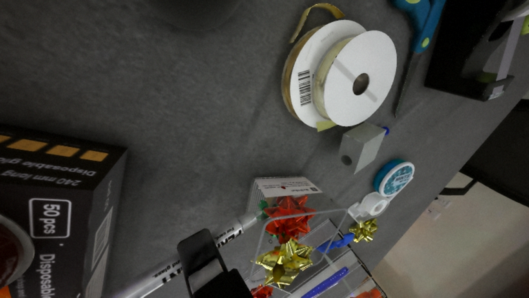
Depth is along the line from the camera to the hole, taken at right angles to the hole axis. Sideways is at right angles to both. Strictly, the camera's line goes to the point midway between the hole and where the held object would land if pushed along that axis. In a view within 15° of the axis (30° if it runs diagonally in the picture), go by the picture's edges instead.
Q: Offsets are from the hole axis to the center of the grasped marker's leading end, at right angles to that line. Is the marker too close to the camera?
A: Yes.
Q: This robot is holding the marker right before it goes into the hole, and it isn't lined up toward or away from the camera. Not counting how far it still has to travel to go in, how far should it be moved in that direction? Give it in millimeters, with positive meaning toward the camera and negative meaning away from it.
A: -4.7 mm
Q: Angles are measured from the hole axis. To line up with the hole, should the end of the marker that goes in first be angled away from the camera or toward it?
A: toward
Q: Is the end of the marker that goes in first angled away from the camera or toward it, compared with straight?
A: away
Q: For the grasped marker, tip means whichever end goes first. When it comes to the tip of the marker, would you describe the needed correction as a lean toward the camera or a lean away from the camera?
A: Toward
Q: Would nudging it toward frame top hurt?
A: Yes
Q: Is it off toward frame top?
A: Yes
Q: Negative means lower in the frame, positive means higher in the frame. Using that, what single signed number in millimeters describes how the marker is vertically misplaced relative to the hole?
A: +2.8 mm
